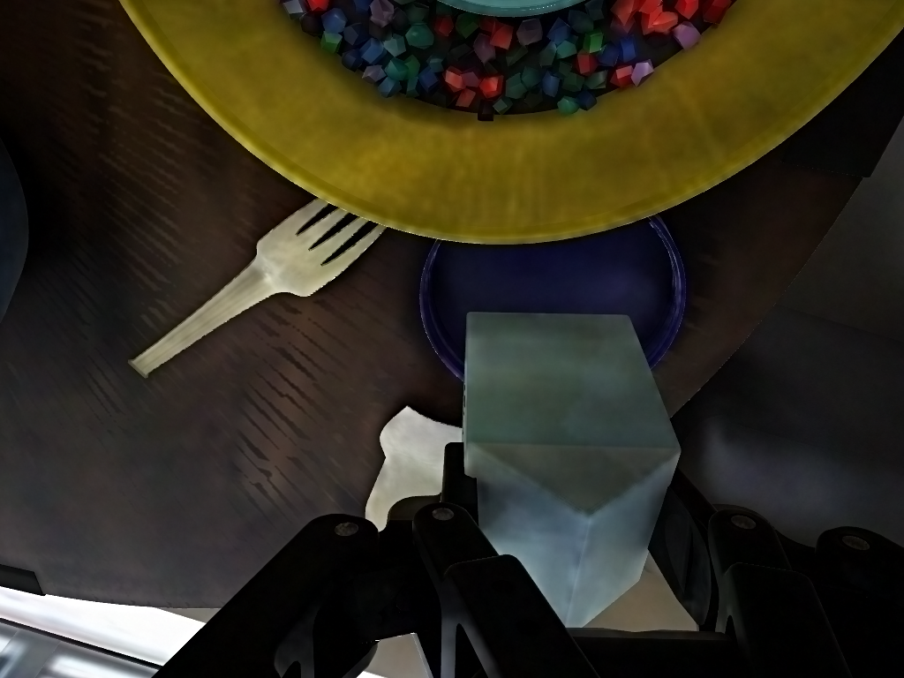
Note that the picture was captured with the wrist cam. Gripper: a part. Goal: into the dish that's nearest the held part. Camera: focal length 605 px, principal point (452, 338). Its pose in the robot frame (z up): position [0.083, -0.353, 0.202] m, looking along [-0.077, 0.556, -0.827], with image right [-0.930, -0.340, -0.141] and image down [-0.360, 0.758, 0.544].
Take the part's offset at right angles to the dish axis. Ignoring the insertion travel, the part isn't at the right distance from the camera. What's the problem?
It's too far from the camera.

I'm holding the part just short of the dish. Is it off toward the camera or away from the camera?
It's off away from the camera.

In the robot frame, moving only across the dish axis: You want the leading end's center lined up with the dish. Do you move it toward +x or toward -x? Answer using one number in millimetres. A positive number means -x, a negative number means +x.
-1.6

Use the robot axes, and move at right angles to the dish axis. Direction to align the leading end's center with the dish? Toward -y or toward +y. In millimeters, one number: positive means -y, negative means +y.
9.1

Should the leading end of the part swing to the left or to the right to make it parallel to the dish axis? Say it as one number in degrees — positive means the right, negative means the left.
6

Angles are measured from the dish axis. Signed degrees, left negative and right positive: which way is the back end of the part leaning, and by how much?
+6°

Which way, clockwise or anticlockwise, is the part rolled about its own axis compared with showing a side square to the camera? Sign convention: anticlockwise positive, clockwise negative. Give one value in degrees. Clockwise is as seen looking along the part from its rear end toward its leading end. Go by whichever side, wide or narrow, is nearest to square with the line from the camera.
-11

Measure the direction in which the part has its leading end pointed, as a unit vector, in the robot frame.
[0.11, 0.00, -0.99]

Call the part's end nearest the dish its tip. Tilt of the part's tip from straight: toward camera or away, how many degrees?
Toward, 3°

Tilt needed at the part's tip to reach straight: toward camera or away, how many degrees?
Away, 3°

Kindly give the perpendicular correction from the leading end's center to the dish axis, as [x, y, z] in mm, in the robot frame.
[1.6, -9.1, 0.0]
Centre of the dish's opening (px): (547, 307)
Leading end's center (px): (539, 377)
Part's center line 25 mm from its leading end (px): (545, 433)
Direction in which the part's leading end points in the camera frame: [0.04, -0.58, 0.81]
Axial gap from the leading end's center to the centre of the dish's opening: 29.0 mm
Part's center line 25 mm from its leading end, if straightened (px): (537, 430)
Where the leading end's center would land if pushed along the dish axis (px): (540, 329)
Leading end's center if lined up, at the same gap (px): (546, 354)
